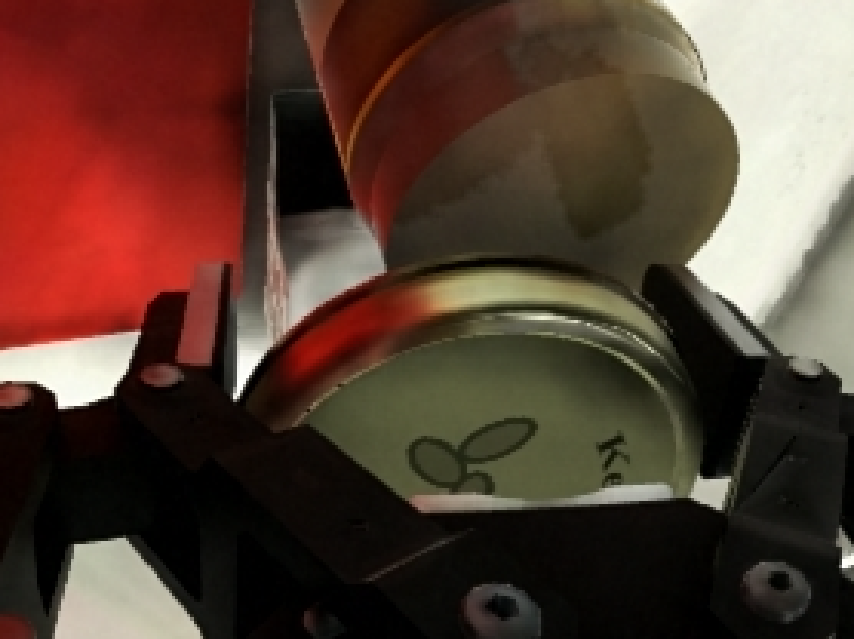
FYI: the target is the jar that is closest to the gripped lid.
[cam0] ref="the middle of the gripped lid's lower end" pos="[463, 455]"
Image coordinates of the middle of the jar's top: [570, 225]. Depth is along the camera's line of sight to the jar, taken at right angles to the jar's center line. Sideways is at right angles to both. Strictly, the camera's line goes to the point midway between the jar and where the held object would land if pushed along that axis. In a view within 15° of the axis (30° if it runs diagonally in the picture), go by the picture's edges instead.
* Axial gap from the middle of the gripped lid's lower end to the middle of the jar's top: 33.6 mm
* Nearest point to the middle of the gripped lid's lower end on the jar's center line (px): [640, 385]
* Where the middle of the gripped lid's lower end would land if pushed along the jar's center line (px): [416, 290]
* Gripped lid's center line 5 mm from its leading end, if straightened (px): [470, 482]
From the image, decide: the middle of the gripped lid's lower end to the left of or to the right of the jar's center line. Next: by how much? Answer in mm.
29.6 mm left
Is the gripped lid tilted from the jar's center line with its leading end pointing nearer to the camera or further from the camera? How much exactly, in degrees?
19° further
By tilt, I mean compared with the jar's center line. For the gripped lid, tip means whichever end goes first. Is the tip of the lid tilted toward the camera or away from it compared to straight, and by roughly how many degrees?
Away from the camera, 19°
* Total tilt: 19°
